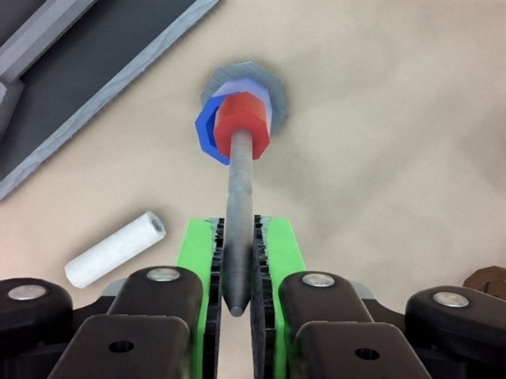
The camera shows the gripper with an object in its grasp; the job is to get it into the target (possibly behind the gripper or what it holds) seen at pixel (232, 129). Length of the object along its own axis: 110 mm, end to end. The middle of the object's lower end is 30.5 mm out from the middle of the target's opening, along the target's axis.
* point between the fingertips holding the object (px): [237, 265]
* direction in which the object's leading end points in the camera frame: [-0.01, -0.47, 0.88]
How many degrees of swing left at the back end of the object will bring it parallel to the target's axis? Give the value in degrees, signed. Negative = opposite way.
3
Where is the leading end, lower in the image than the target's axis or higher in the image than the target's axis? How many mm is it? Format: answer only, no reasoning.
10.4 mm higher
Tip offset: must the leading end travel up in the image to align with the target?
no
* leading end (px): [242, 116]
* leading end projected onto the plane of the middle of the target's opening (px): [247, 105]
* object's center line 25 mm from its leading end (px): [241, 142]
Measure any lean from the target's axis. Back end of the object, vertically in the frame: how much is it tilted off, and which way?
12°, down
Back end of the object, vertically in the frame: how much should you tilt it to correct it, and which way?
12°, up
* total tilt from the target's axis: 13°
